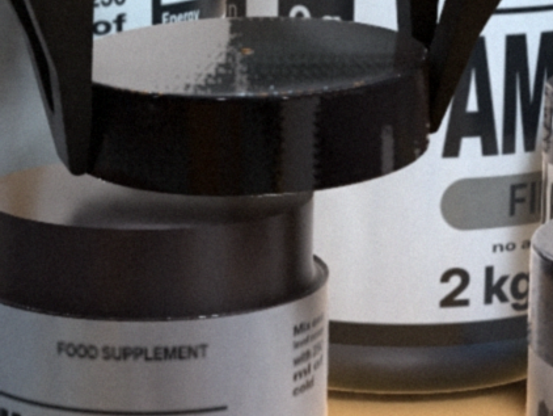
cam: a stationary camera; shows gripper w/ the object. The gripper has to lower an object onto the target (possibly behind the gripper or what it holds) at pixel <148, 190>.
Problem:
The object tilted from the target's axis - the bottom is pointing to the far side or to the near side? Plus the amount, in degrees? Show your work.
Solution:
If it were straight, the object would be seen about 79° from end-on
It's seen about 75° from end-on
Its top leans 79 - 75 = 4° to the near side, so its bottom points to the far side
Final answer: far side, 4°
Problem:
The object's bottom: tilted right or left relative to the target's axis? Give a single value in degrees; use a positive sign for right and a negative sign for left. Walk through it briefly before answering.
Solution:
Bottom at (249, 145)
20 mm back along its center line: (246, 69)
If it were straight, that would be at (249, 68)
The difference has a component of 3.0 px left
At about 3.94 px/mm, that's 3.0 / 3.94 = 0.8 mm
Its top leans asin(0.8 / 20) = 2° that way, so its bottom points right
Final answer: 2
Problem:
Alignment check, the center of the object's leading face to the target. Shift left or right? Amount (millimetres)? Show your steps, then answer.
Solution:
Bottom at (249, 145), target at (148, 190)
Gap along the axis ≈ 9.6 mm
Pushed straight on, it lands at (248, 182)
Its miss has a component of 100.1 px right
Scale that way ≈ 3.93 px/mm
Offset = 100.1 / 3.93 = 25.5 mm
Final answer: left, 25.5 mm
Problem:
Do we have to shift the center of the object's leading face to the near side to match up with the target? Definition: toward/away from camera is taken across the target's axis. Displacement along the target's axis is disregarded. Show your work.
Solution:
Bottom at (249, 145), target at (148, 190)
Gap along the axis ≈ 9.6 mm
Pushed straight on, it lands at (248, 182)
Its miss has a component of 8.5 px to the far side
Scale that way ≈ 0.85 px/mm
Offset = 8.5 / 0.85 = 10.0 mm
Final answer: yes
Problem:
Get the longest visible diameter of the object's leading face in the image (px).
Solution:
361 px
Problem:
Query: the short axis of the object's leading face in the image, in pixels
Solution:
95 px
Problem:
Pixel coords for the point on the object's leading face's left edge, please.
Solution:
(67, 152)
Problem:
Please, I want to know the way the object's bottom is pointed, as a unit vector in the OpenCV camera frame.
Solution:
[0.02, 0.95, 0.30]
